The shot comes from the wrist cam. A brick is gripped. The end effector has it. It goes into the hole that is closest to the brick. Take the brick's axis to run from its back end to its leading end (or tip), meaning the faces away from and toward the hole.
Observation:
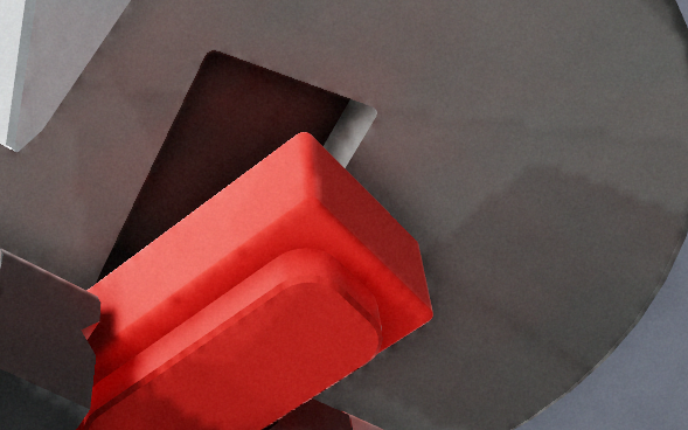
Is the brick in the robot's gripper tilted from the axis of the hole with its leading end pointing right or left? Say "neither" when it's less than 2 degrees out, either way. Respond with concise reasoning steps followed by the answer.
Leading end at [226, 285]
10 mm back along its center line: [227, 357]
If it were straight, that would be at [224, 364]
The difference has a component of 2.9 px right
At about 11.91 px/mm, that's 2.9 / 11.91 = 0.2 mm
Its back end leans asin(0.2 / 10) = 1° that way, so its leading end points left
=> neither

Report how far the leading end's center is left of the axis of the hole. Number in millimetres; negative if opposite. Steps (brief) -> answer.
Leading end at [226, 285], hole at [225, 208]
Gap along the axis ≈ 10.4 mm
Pushed straight in, it lands at [228, 213]
Its miss has a component of 2.7 px right
Scale that way ≈ 10.35 px/mm
Offset = 2.7 / 10.35 = 0.3 mm
=> -0.3

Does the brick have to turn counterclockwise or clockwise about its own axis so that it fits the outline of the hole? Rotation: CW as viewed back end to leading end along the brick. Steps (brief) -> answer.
Across its leading end, its midline runs from [102, 372] to [365, 187]
Matched to the hole, that would run from [163, 405] to [299, 147]
So it's rolled about 26° clockwise
=> counterclockwise

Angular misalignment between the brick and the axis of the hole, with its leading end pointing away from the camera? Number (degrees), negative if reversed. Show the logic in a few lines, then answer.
If it were straight, the brick would be seen about 42° from end-on
It's seen about 37° from end-on
Its back end leans 42 - 37 = 5° towards the camera, so its leading end points away from the camera
=> 5

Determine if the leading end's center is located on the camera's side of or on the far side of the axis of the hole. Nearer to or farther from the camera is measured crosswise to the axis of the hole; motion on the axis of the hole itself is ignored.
far side

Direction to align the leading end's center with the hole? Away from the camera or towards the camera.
towards

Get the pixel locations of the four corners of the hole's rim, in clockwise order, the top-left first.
[209, 47], [380, 109], [239, 343], [89, 295]

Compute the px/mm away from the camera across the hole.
8.1

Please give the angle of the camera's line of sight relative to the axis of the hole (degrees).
39 degrees

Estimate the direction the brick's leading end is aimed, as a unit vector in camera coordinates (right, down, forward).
[0.05, -0.53, 0.84]
